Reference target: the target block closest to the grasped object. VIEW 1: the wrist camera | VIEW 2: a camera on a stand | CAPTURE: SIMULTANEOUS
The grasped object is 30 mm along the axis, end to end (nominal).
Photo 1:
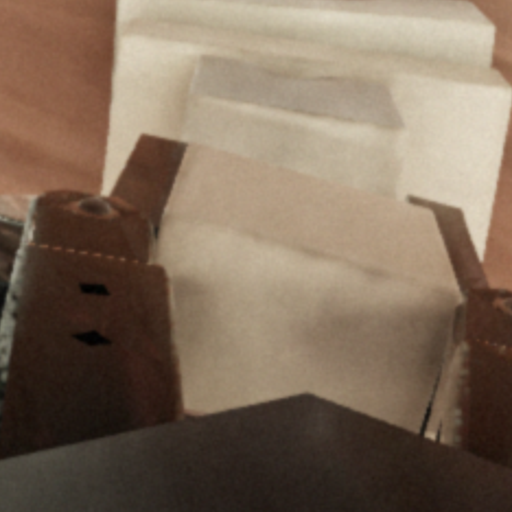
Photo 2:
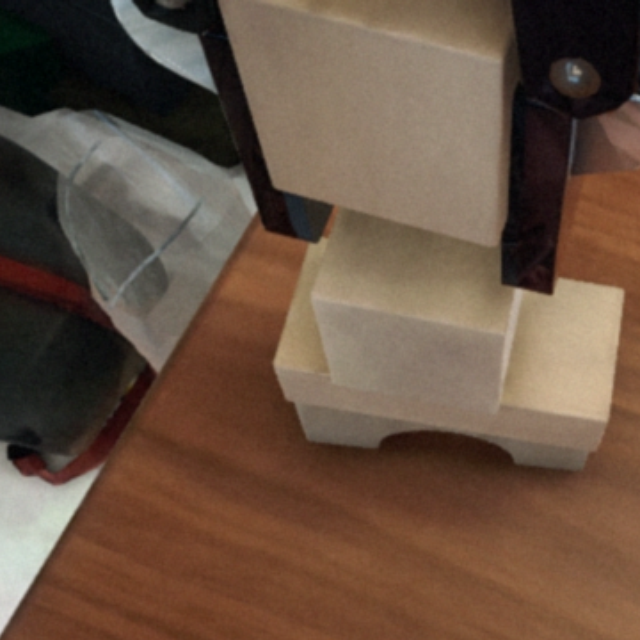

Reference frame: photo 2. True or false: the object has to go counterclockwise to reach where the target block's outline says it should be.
True.
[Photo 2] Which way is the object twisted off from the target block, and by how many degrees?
Clockwise, 6°
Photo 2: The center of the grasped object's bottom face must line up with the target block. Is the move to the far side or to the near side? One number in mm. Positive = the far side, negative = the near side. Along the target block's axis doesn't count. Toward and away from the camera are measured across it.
+1.5
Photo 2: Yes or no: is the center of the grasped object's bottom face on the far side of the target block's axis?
no
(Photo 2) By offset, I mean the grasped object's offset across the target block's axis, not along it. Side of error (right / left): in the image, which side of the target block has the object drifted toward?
Left
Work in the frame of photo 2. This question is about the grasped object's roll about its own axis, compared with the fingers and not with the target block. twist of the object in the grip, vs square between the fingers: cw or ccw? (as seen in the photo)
cw
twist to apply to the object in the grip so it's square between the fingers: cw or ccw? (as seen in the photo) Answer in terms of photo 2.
ccw
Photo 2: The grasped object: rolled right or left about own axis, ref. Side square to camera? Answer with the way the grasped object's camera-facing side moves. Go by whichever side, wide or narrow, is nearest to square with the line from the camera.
left
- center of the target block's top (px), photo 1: [280, 218]
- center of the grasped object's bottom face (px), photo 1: [278, 289]
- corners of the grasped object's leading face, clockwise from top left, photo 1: [189, 139], [435, 208], [363, 433], [125, 368]
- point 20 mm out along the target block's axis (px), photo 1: [282, 267]
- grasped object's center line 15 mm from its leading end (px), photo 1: [276, 336]
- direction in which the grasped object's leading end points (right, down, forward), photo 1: [0.00, -0.20, 0.98]
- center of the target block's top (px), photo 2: [428, 234]
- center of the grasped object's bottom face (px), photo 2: [420, 135]
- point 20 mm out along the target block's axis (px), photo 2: [425, 144]
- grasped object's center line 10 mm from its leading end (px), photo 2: [416, 76]
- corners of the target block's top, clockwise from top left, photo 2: [357, 142], [540, 177], [506, 335], [307, 296]
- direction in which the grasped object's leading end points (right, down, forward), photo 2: [-0.06, 0.43, 0.90]
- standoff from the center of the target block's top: 23.4 mm
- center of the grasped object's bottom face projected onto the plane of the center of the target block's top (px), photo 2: [425, 242]
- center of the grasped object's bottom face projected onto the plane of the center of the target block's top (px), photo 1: [276, 228]
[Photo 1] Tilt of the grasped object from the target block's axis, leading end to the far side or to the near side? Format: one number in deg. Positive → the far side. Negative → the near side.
+1
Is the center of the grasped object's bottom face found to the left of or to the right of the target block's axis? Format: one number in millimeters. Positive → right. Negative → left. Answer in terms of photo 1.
-0.5
